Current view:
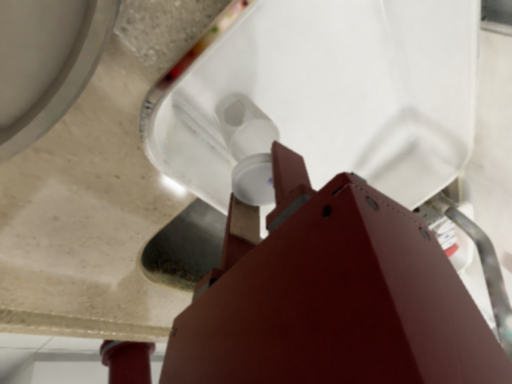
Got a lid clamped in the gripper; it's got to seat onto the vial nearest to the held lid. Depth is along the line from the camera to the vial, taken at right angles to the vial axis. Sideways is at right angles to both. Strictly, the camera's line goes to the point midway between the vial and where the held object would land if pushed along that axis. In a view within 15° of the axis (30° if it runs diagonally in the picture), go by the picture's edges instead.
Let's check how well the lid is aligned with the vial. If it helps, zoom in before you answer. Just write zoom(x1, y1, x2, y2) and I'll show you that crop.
zoom(200, 90, 330, 220)
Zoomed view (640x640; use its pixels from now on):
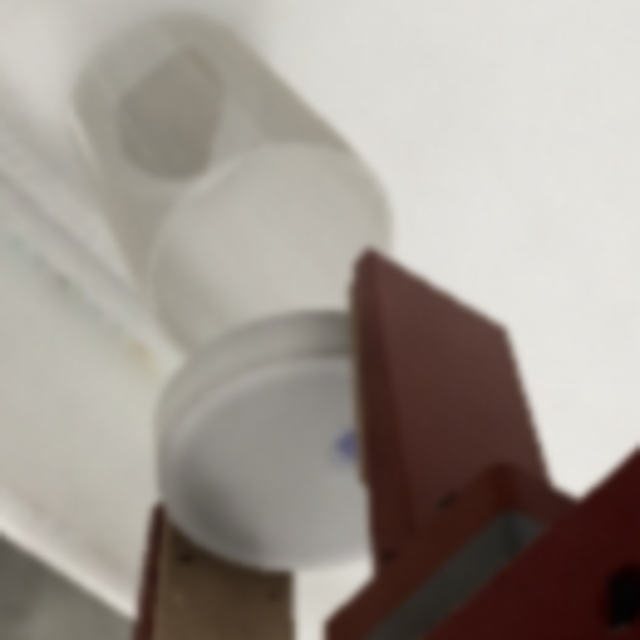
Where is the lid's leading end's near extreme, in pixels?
(236, 324)
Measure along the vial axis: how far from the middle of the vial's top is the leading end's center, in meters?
0.022 m
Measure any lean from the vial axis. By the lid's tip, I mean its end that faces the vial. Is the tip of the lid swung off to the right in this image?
Yes.
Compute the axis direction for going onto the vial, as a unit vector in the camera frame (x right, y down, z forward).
[-0.35, -0.63, 0.69]
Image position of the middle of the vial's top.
(274, 266)
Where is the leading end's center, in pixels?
(305, 428)
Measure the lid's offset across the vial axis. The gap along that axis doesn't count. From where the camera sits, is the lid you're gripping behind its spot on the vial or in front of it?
Behind
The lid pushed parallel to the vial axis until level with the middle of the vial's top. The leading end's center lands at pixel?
(251, 342)
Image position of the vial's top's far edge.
(327, 350)
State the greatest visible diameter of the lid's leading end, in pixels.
306 px
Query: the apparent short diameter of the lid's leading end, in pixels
220 px
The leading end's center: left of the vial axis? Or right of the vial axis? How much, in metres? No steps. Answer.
left, 0.009 m
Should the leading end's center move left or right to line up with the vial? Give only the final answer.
right
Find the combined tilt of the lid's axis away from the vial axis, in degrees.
17°
